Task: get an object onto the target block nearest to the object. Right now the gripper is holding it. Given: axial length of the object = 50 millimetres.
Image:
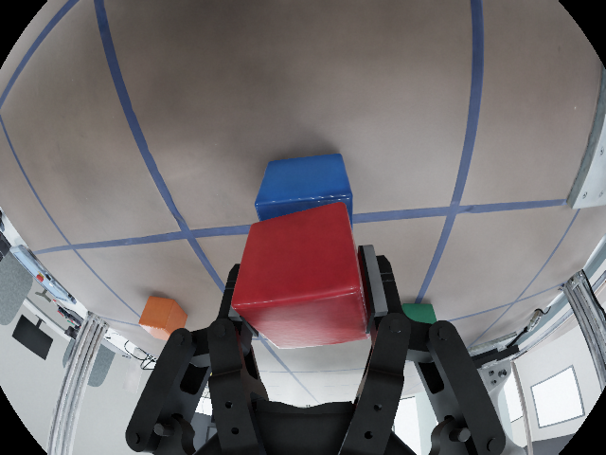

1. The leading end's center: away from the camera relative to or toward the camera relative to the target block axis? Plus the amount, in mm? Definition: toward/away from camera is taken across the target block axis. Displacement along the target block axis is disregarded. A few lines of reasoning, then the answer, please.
Leading end at (309, 244), target block at (308, 235)
Gap along the axis ≈ 2.2 mm
Pushed straight on, it lands at (309, 241)
Its miss has a component of 5.3 px away from the camera
Scale that way ≈ 1.3 px/mm
Offset = 5.3 / 1.3 = 4.1 mm
Final answer: 4.1 mm away
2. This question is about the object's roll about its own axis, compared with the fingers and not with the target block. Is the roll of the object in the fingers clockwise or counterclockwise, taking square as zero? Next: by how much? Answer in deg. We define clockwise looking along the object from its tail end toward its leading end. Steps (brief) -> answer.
Across its leading end, its midline runs from (268, 252) to (352, 234)
Square in the fingers, that would run from (266, 246) to (353, 240)
So it's rolled about 11° counterclockwise
Final answer: 11° counterclockwise
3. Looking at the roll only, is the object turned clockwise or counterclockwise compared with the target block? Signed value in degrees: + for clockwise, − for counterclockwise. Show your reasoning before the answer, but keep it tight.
Across its leading end, its midline runs from (268, 252) to (352, 234)
Matched to the target block, that would run from (266, 247) to (353, 240)
So it's rolled about 10° counterclockwise
Final answer: -10
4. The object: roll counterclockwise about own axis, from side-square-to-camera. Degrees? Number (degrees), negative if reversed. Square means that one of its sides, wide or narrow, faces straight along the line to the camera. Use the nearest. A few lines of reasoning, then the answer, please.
Across its leading end, its midline runs from (268, 252) to (352, 234)
Square to the camera, that would run from (265, 243) to (352, 243)
So it's rolled about 17° counterclockwise
Final answer: 17
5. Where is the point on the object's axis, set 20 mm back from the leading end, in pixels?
(309, 273)
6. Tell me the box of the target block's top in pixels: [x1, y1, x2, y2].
[253, 194, 352, 266]
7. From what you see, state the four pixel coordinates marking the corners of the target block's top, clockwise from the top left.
(253, 204), (352, 194), (352, 261), (274, 266)
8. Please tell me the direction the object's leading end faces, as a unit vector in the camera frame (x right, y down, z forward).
[0.02, -0.66, 0.75]
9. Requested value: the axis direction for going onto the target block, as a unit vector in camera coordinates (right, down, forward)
[0.02, -0.67, 0.75]
